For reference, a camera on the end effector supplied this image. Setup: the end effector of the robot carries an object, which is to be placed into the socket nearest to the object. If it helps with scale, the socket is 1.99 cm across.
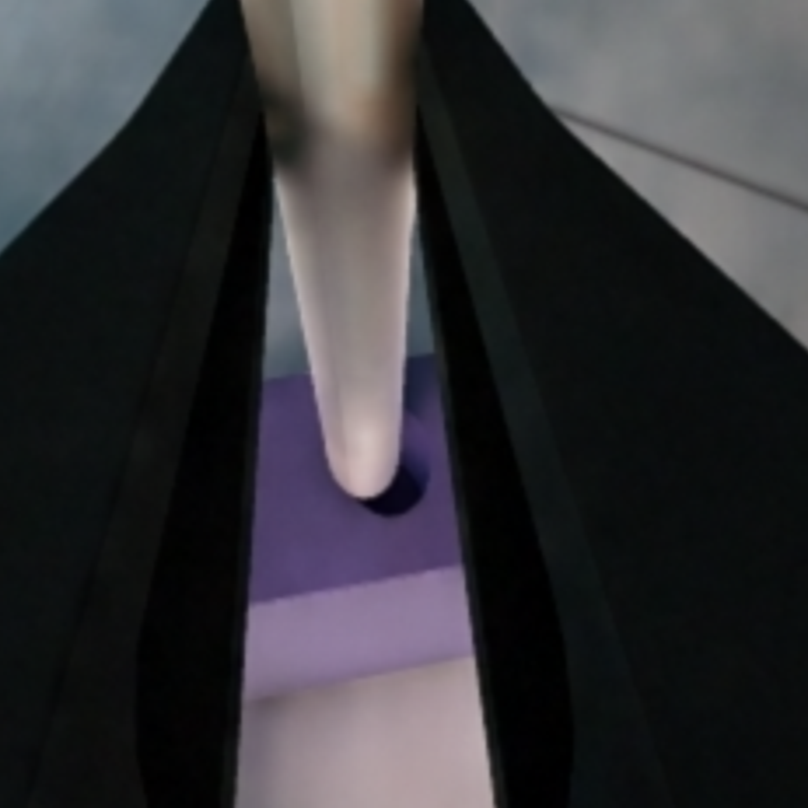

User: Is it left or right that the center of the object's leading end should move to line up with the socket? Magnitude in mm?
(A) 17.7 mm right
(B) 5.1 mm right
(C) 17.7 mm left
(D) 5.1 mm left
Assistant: B
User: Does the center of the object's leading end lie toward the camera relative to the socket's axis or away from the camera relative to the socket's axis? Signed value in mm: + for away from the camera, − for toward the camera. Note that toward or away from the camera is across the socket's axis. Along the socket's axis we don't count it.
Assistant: -1.4
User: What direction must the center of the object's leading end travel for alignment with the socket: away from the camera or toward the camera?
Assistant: Away
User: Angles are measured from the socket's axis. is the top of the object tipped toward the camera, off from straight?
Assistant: yes
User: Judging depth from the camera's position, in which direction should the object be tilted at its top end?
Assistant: Away from the camera's position
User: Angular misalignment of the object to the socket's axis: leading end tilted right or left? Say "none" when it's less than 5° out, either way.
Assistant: none
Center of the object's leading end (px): [362, 447]
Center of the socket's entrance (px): [385, 456]
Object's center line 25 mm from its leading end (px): [361, 422]
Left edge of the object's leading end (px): [327, 441]
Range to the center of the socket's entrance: 28.3 cm
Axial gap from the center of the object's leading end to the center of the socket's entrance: 5.4 mm
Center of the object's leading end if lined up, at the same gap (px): [386, 443]
